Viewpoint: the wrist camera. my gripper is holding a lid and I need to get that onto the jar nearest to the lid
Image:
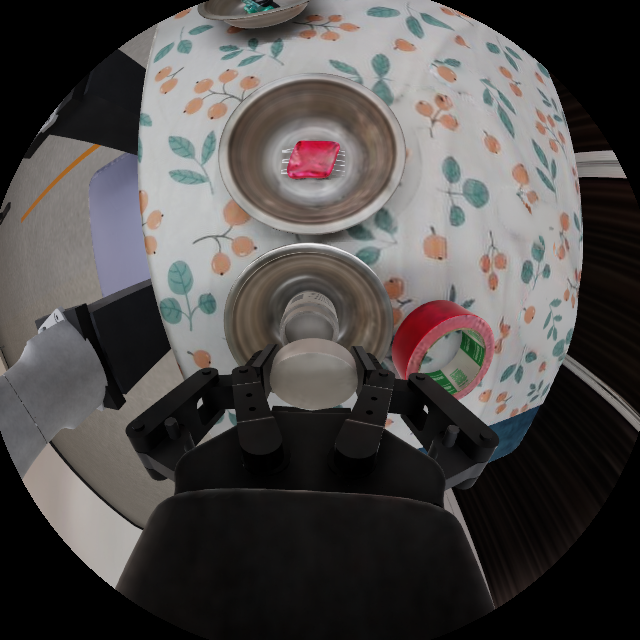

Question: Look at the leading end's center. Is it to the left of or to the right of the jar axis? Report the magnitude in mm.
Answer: 4.6 mm right

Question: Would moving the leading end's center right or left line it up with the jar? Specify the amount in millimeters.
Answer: 4.6 mm left

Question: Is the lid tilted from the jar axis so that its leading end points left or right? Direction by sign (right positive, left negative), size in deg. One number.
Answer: +0.4

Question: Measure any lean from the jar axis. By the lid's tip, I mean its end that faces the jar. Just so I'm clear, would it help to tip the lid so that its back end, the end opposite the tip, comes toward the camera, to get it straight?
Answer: Yes

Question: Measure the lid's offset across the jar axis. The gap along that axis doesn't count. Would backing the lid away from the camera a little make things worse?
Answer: Yes

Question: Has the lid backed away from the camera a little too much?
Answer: Yes
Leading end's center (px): (314, 370)
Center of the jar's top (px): (308, 337)
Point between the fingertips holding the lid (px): (314, 360)
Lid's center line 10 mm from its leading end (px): (313, 382)
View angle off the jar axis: 25.6°
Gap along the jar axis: 39.1 mm
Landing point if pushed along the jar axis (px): (314, 341)
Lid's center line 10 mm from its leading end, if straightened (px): (313, 380)
